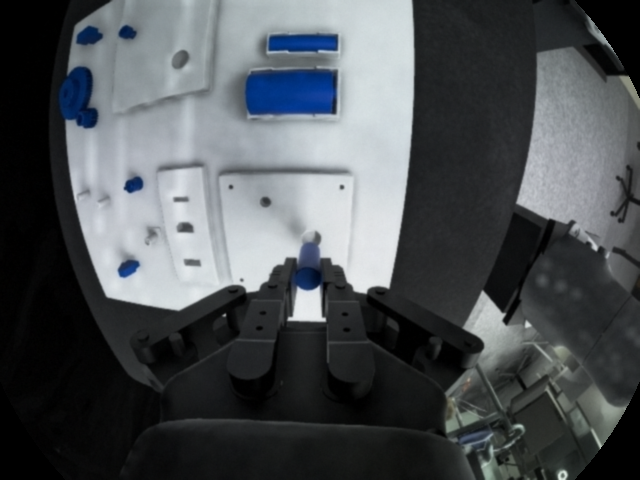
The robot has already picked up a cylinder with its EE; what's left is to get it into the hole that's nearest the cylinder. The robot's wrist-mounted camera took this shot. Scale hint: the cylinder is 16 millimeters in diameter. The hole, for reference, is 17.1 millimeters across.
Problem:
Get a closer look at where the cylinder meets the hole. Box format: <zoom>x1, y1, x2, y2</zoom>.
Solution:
<zoom>240, 200, 360, 320</zoom>
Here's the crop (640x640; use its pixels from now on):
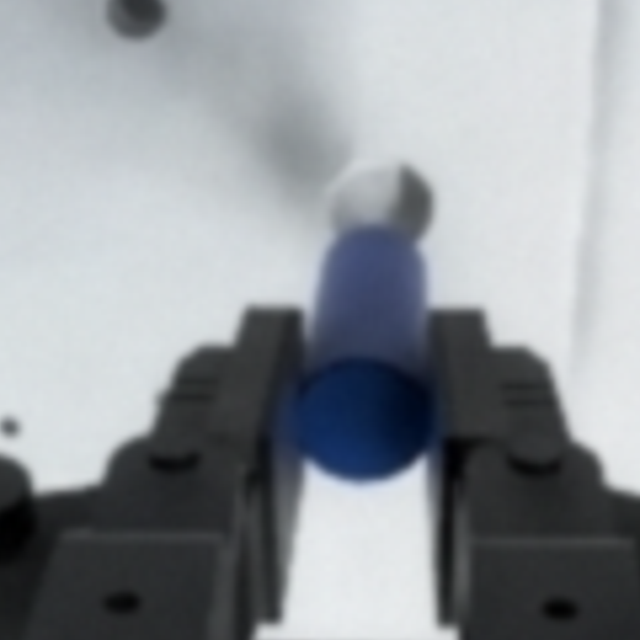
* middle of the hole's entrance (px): (378, 208)
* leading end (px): (373, 275)
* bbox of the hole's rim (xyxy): [324, 157, 432, 256]
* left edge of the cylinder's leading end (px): (320, 272)
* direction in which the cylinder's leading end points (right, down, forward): [-0.01, -0.30, 0.95]
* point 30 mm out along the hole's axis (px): (374, 296)
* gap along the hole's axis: 17.1 mm
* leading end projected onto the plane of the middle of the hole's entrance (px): (376, 226)
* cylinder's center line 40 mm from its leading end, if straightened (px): (366, 425)

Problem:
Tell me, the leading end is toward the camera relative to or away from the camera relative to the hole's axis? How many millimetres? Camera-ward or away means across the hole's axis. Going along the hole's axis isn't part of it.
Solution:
away, 3.3 mm

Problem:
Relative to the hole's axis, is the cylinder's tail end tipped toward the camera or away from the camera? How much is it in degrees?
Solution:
toward, 7.0 degrees
